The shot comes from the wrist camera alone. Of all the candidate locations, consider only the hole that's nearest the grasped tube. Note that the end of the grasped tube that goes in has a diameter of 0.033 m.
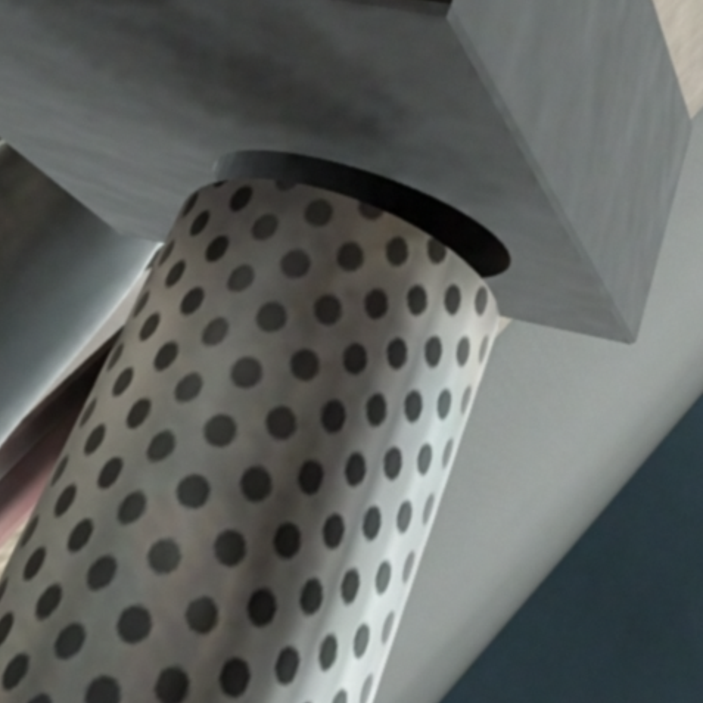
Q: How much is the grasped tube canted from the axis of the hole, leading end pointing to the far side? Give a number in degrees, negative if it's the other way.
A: +10.3
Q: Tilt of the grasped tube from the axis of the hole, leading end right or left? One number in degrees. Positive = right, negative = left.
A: +2.7
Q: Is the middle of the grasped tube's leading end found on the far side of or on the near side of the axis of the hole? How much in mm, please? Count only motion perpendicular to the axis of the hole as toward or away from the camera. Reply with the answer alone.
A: Near side, 15.2 mm
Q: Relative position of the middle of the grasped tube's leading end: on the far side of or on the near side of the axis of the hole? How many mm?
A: Near side, 15.2 mm
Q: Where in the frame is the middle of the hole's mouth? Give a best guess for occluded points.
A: [362, 218]
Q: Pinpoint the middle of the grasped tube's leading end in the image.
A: [339, 273]
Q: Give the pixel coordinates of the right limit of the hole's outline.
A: [508, 268]
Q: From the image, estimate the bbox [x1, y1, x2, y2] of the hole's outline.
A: [212, 150, 510, 278]
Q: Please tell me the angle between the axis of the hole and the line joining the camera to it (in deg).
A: 74.3°
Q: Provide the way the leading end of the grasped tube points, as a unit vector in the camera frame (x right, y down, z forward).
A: [0.27, -0.77, 0.58]
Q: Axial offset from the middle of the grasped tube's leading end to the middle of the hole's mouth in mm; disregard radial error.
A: 10.3 mm
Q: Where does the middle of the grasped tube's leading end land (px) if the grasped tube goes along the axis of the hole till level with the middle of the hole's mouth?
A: [372, 178]
